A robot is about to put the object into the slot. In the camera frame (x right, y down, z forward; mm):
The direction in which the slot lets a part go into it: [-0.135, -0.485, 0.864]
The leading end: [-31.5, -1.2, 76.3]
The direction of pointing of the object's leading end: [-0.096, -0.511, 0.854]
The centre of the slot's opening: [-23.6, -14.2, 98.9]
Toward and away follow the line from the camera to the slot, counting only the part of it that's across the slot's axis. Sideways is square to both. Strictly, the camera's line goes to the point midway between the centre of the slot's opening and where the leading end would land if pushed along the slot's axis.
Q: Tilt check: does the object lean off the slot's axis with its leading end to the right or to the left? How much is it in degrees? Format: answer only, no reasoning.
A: right, 1 degree

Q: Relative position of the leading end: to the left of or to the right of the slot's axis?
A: left

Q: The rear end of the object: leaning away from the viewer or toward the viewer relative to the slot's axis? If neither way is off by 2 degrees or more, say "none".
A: away

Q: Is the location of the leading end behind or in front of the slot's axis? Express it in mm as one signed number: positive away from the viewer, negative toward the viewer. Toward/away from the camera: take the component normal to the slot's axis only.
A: 5.0
